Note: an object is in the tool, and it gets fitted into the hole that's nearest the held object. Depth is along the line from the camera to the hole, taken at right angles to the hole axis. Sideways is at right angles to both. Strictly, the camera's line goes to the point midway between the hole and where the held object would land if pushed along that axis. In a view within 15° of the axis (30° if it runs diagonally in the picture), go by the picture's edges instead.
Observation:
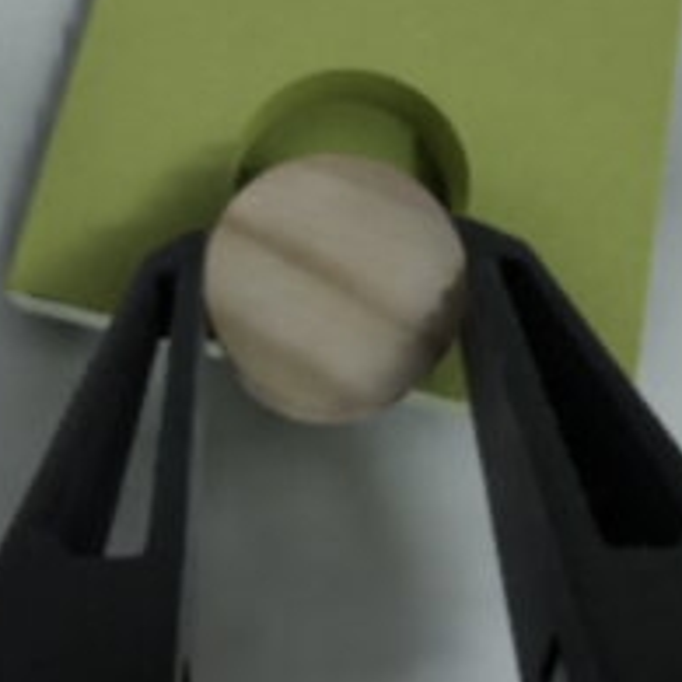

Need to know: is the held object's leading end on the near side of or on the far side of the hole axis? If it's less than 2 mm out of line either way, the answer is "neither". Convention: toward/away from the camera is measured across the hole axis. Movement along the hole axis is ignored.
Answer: Near side
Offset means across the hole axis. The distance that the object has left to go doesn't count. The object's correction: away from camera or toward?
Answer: Away from the camera.
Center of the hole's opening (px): [351, 177]
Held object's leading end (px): [325, 310]
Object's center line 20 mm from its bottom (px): [333, 279]
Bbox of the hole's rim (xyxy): [233, 69, 469, 293]
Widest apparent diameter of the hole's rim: 238 px
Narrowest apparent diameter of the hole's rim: 222 px
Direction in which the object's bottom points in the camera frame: [0.05, 0.27, 0.96]
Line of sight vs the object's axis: 11 degrees
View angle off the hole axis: 20 degrees
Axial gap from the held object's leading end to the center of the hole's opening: 6.7 mm
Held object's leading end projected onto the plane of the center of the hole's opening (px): [320, 319]
